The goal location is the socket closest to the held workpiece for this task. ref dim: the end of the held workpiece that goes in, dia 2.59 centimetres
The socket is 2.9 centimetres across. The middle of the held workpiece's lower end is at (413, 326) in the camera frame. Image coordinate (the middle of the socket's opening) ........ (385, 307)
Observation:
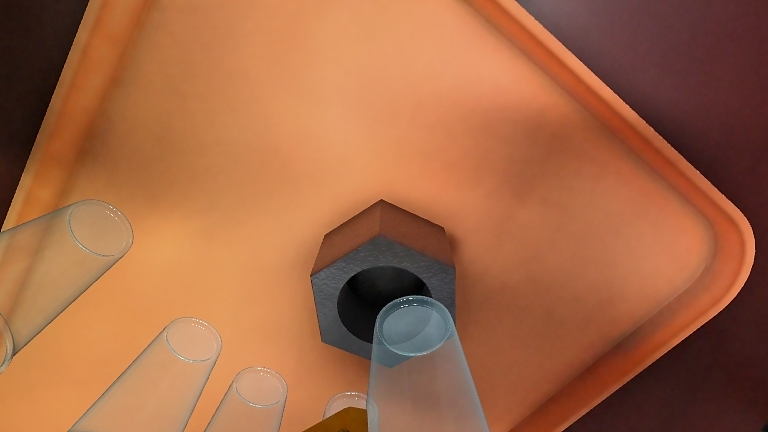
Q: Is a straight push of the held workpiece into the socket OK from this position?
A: No. Tilt the held workpiece's tail end 3° to the near side, pivoting on its leading end. Move the held workpiece 8.4 mm left and 5.5 mm to the near side. Then guide it straight in.
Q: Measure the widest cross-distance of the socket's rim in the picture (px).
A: 97 px
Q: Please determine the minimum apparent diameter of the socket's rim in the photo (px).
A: 80 px
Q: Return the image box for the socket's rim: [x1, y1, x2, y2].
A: [337, 265, 433, 345]
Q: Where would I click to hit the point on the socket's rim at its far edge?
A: (386, 345)
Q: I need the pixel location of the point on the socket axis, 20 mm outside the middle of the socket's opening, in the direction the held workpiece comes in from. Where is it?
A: (383, 355)
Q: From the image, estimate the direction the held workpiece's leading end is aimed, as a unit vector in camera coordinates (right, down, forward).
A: [-0.01, -0.44, 0.90]
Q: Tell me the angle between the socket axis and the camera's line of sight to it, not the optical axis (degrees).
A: 36°
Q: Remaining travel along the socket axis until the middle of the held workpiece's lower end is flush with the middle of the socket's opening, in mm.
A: 2.3 mm
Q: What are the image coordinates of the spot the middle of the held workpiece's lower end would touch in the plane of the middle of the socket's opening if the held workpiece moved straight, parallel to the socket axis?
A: (413, 321)
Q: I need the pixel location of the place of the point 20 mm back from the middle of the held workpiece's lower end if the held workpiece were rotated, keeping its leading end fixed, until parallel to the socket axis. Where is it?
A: (417, 378)
